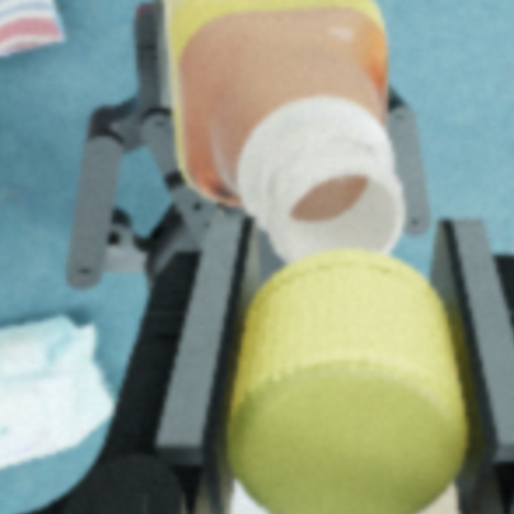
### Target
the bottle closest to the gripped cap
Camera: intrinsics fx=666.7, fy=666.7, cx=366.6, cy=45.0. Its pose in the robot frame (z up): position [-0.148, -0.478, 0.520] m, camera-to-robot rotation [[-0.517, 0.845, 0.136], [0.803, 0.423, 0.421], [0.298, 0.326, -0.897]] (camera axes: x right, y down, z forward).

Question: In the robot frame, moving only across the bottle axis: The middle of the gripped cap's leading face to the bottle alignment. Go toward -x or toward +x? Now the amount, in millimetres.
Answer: -x, 4.9 mm

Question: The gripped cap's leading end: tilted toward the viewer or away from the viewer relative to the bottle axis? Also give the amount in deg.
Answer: away, 5 deg

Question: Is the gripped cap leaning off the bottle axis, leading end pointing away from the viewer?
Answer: yes

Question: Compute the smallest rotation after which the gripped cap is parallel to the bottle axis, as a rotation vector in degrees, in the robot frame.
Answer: [-13, -8, 0]

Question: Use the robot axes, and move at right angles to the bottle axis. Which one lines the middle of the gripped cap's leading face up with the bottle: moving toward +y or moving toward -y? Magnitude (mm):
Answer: +y, 3.8 mm

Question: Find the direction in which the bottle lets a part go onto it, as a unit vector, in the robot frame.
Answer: [0.00, 0.00, -1.00]

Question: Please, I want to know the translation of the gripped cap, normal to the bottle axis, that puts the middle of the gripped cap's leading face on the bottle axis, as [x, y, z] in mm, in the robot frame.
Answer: [-4.9, 3.8, 0.0]

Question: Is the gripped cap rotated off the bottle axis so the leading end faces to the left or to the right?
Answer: right

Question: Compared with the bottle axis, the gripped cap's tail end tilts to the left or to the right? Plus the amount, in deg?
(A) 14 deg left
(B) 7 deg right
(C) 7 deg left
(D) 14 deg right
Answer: A
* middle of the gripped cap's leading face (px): (346, 330)
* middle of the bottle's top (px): (342, 226)
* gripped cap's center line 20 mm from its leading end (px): (348, 446)
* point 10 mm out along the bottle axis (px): (357, 258)
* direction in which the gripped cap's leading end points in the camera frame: [-0.04, -0.33, 0.94]
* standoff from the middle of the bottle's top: 23.3 mm
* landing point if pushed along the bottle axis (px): (312, 241)
